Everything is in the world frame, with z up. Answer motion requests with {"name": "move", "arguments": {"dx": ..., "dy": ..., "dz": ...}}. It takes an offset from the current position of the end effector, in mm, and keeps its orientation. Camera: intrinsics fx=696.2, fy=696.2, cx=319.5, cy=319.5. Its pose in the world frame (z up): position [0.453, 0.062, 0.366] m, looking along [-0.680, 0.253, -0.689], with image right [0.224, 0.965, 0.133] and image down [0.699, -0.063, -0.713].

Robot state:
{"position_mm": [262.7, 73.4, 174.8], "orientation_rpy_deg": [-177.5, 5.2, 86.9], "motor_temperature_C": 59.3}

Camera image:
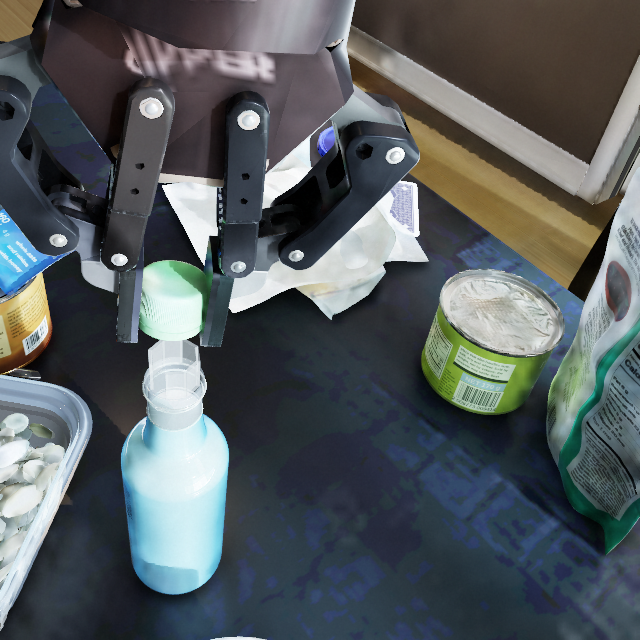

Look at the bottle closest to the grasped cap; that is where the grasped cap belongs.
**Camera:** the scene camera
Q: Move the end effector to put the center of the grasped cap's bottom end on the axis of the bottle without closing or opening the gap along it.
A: {"name": "move", "arguments": {"dx": 1.7, "dy": 1.2, "dz": 0.0}}
